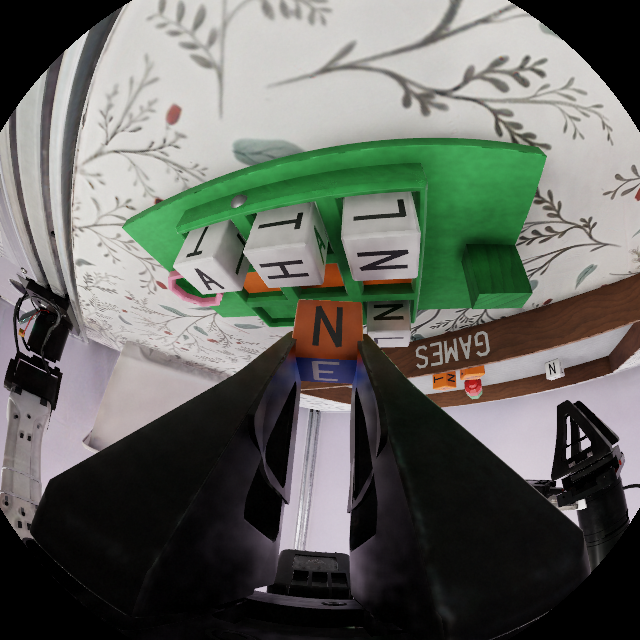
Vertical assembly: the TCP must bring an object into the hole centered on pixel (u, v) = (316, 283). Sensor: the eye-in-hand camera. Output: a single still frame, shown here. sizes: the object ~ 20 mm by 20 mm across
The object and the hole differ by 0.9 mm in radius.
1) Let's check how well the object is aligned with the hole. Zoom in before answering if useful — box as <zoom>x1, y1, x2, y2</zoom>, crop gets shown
<zoom>190, 160, 410, 380</zoom>
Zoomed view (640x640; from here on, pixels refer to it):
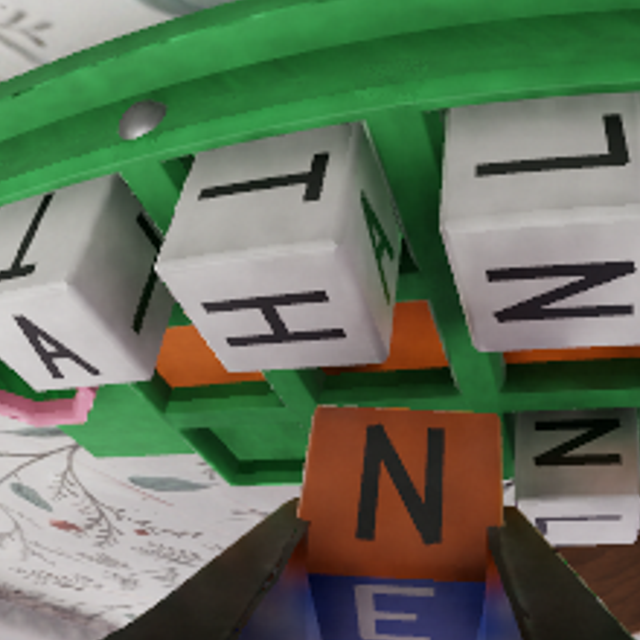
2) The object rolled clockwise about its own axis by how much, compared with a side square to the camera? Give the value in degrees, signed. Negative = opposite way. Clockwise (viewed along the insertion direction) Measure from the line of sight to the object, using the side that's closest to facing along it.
-2
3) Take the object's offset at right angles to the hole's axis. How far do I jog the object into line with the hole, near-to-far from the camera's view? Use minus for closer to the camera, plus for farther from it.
+12.5 mm
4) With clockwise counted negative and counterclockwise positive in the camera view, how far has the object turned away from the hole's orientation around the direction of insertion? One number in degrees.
-13°
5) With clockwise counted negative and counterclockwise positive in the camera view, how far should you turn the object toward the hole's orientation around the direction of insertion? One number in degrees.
+13°
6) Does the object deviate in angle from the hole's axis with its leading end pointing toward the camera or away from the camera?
Away
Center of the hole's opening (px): (366, 358)
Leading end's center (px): (406, 457)
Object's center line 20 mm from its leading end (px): (396, 616)
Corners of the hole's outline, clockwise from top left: (262, 318), (428, 301), (460, 396), (318, 404)
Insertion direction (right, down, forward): [0.10, -0.90, 0.43]
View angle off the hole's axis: 56°
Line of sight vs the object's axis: 54°
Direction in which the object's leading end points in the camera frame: [0.07, -0.82, 0.57]
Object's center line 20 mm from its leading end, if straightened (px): (391, 625)
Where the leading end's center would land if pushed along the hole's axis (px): (419, 311)
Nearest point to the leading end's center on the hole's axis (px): (349, 494)
